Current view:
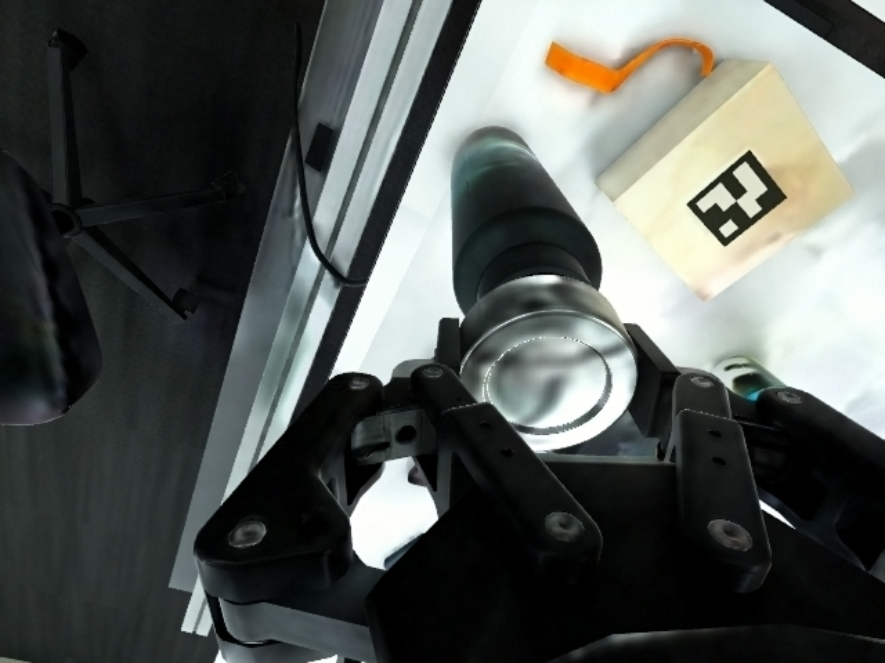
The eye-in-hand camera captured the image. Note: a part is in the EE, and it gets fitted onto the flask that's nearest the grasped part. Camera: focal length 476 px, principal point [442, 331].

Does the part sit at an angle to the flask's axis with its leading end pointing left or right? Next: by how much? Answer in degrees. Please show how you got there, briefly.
Leading end at [537, 347]
20 mm back along its center line: [546, 385]
If it were straight, that would be at [547, 383]
The difference has a component of 1.3 px left
At about 3.28 px/mm, that's 1.3 / 3.28 = 0.4 mm
Its rear end leans asin(0.4 / 20) = 1° that way, so its leading end points right
So: 1° right
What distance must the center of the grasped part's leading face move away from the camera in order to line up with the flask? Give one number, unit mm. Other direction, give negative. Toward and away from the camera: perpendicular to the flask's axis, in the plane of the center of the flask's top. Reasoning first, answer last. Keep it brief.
Leading end at [537, 347], flask at [539, 320]
Gap along the axis ≈ 31.2 mm
Pushed straight on, it lands at [524, 304]
Its miss has a component of 19.4 px towards the camera
Scale that way ≈ 2.12 px/mm
Offset = 19.4 / 2.12 = 9.2 mm
So: 9.2
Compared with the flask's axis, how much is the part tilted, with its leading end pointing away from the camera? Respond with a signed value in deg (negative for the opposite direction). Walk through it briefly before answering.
If it were straight, the part would be seen about 35° from end-on
It's seen about 36° from end-on
Its rear end leans 36 - 35 = 1° away from the camera, so its leading end points towards the camera
So: -1
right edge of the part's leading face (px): [620, 325]
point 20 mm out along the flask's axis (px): [548, 347]
